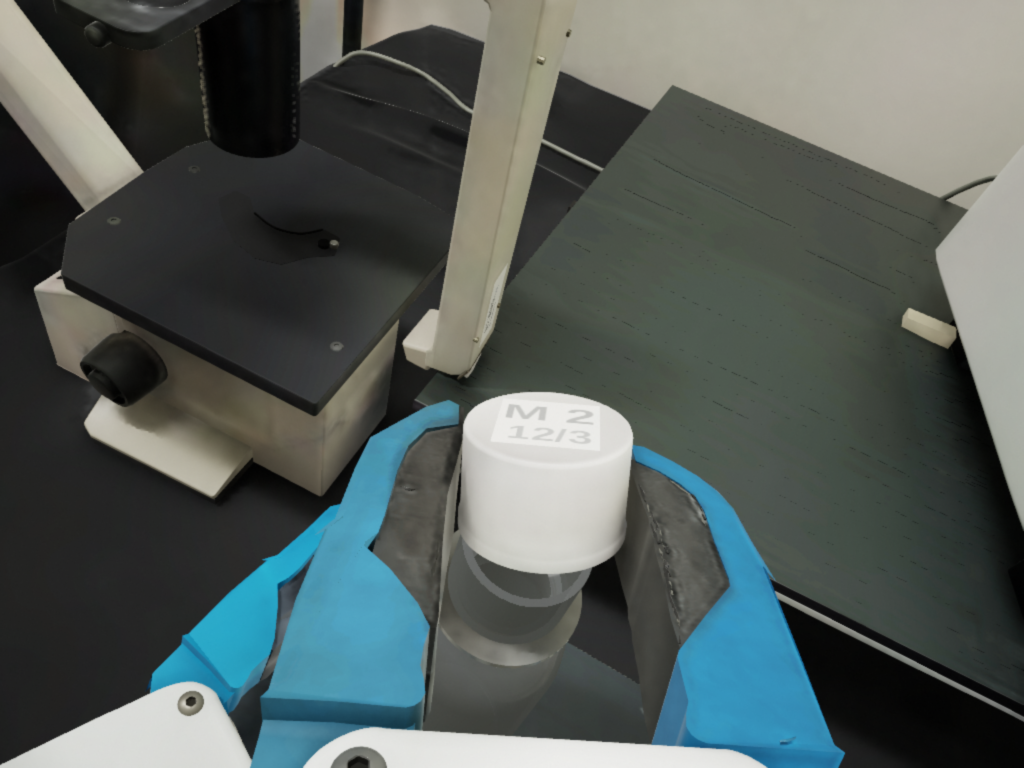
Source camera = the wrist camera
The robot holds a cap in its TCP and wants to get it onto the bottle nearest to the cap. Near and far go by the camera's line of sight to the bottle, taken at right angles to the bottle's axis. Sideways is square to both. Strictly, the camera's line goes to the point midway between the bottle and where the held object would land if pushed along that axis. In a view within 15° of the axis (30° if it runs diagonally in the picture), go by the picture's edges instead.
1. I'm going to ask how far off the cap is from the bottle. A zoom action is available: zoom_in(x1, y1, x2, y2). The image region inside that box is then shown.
zoom_in(370, 320, 710, 660)
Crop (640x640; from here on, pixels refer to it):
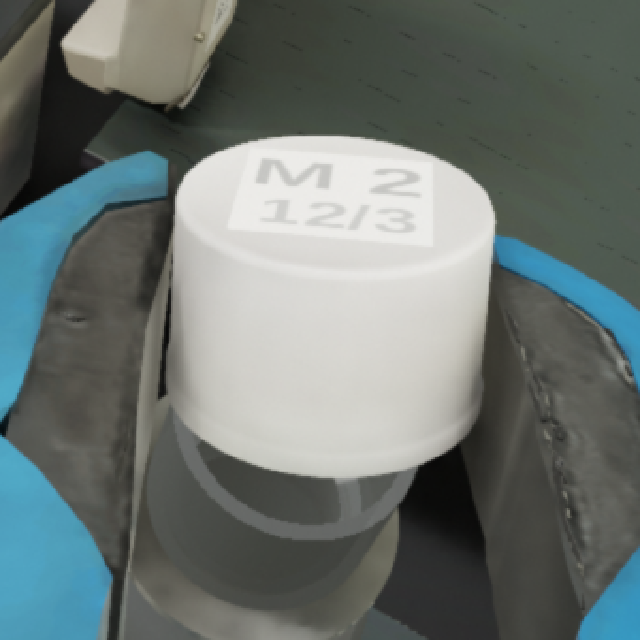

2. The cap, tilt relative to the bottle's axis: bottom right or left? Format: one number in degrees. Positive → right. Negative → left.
19

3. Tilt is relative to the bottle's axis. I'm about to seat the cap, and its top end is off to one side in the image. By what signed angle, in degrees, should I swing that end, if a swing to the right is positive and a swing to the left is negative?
19°

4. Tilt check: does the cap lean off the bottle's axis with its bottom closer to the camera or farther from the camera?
closer

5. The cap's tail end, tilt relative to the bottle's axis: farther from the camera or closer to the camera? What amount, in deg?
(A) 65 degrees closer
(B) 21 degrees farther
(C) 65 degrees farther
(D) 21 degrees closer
B
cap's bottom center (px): (323, 379)
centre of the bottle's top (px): (299, 418)
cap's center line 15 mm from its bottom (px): (329, 279)
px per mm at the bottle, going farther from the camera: 6.3
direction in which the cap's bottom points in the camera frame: [-0.04, 0.92, 0.38]
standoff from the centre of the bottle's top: 11.2 mm
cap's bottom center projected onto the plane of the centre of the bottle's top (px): (302, 420)
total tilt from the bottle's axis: 28 degrees
